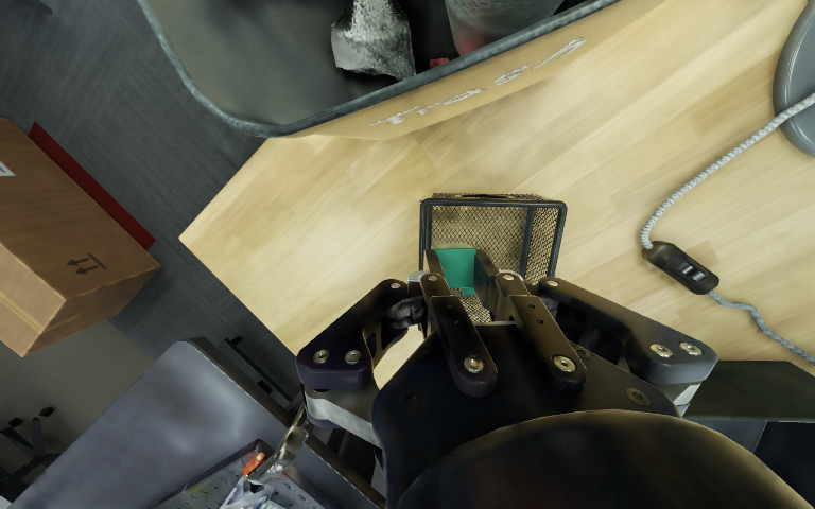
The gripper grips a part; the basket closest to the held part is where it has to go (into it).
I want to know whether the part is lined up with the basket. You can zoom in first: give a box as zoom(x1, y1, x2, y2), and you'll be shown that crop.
zoom(290, 30, 640, 380)
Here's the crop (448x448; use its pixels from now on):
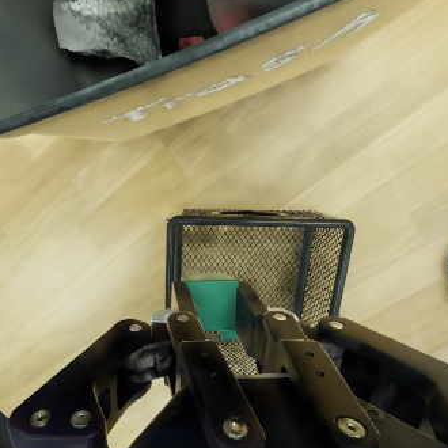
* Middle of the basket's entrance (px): (248, 314)
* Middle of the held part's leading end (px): (202, 296)
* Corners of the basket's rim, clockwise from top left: (173, 224), (347, 227), (315, 393), (170, 383)
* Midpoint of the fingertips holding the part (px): (208, 297)
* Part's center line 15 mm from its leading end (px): (207, 302)
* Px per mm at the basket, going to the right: 1.7
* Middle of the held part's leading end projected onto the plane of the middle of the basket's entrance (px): (202, 289)
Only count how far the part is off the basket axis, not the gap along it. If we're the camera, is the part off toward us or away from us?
toward us
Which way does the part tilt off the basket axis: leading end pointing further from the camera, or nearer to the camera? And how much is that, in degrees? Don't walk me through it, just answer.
6° further
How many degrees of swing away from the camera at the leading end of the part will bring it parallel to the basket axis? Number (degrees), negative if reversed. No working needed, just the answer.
-6
